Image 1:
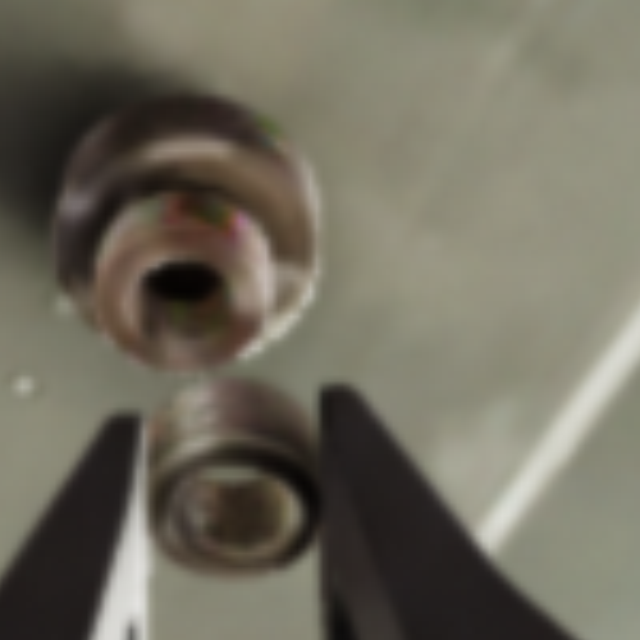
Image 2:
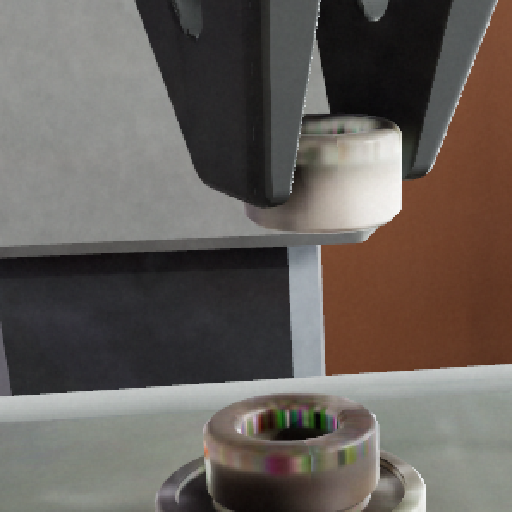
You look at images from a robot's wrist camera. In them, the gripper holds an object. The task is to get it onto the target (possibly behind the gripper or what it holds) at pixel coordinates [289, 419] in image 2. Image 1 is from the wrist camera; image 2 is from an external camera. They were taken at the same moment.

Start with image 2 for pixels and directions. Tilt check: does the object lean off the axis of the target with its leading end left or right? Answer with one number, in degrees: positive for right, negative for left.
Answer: -1
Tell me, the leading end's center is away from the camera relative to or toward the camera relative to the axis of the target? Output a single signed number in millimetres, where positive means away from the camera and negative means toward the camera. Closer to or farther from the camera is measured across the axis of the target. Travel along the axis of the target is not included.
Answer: 3
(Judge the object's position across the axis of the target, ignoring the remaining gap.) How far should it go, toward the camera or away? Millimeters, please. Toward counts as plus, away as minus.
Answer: +3 mm
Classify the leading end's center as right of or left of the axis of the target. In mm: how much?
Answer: right, 4 mm
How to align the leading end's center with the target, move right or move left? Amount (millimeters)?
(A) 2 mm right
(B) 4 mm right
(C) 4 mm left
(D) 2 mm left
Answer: C
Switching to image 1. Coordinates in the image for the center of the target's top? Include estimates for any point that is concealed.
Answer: (182, 306)
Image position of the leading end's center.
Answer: (231, 441)
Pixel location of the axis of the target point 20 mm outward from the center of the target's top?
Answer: (175, 440)
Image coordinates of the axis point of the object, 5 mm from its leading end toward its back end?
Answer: (232, 482)
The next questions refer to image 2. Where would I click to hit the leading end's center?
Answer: (322, 217)
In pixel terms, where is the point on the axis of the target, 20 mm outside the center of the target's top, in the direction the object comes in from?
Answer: (280, 231)
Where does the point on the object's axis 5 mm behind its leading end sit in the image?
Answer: (321, 166)
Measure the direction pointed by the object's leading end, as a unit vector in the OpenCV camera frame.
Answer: [0.03, 0.88, 0.48]
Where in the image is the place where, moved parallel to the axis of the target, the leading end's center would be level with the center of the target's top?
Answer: (328, 408)
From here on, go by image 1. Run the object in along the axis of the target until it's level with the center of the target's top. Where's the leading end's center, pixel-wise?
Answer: (231, 302)
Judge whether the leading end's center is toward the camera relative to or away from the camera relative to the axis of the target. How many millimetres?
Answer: toward, 1 mm
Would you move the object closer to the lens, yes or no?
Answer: No
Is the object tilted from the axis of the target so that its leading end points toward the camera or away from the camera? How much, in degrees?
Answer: toward, 1 deg
